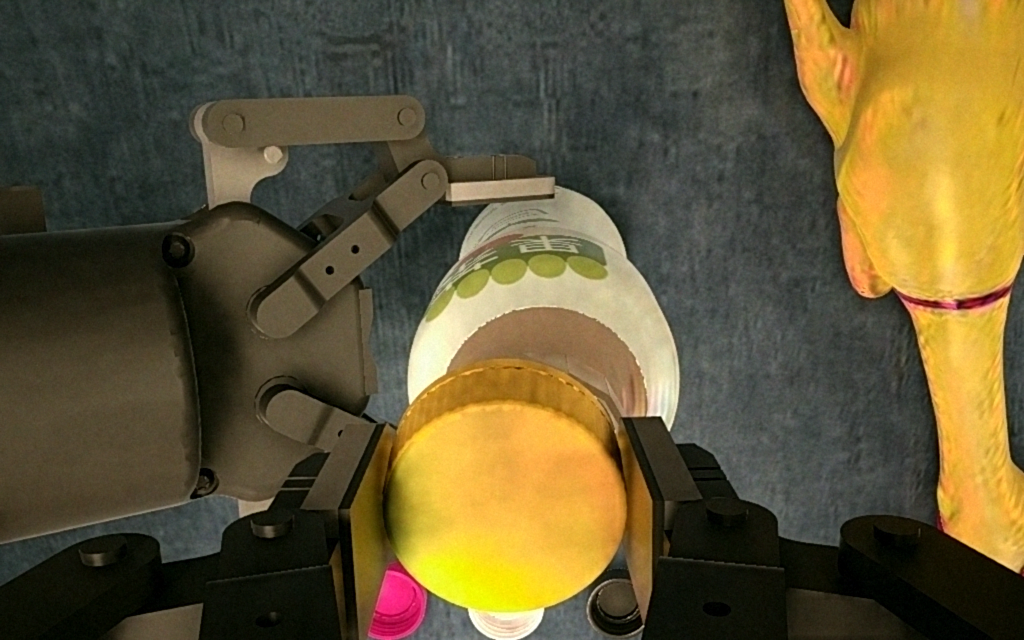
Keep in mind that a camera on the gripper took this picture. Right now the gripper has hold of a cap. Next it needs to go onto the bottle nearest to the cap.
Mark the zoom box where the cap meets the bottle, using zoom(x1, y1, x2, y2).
zoom(300, 180, 730, 610)
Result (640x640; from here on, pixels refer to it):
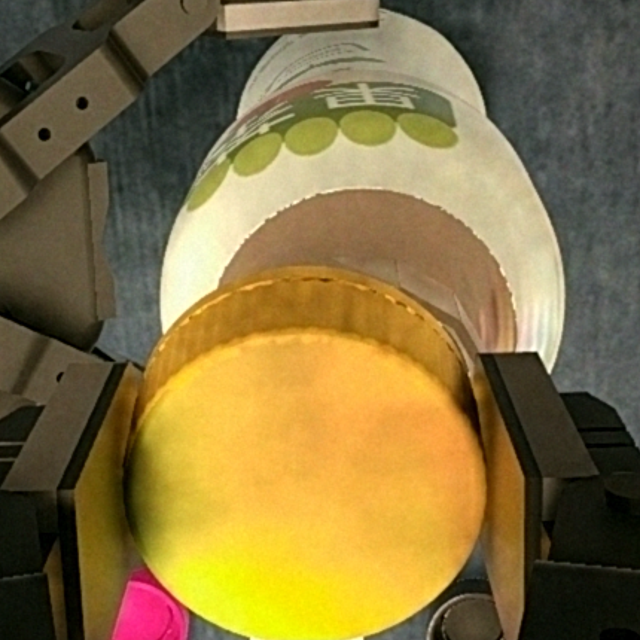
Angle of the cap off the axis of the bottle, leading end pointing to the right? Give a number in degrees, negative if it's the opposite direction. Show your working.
Leading end at (306, 419)
10 mm back along its center line: (305, 464)
If it were straight, that would be at (305, 453)
The difference has a component of 0.1 px to the right
At about 9.16 px/mm, that's 0.1 / 9.16 = 0.0 mm
Its back end leans asin(0.0 / 10) = 0° that way
Final answer: 0
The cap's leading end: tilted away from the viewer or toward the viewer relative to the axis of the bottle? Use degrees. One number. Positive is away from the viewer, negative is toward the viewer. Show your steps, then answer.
Leading end at (306, 419)
10 mm back along its center line: (305, 464)
If it were straight, that would be at (305, 453)
The difference has a component of 11.2 px away from the viewer
At about 8.57 px/mm, that's 11.2 / 8.57 = 1.3 mm
Its back end leans asin(1.3 / 10) = 7° that way, so its leading end points toward the viewer
Final answer: -7
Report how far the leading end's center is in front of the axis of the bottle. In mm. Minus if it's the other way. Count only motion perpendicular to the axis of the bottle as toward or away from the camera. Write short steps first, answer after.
Leading end at (306, 419), bottle at (362, 413)
Gap along the axis ≈ 9.9 mm
Pushed straight on, it lands at (307, 390)
Its miss has a component of 24.3 px toward the viewer
Scale that way ≈ 7.66 px/mm
Offset = 24.3 / 7.66 = 3.2 mm
Final answer: +3.2
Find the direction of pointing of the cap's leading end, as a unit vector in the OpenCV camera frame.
[0.01, -0.35, 0.94]
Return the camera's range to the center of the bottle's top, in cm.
17.2 cm
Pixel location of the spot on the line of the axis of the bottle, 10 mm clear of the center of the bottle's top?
(364, 445)
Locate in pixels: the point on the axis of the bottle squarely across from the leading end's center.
(364, 445)
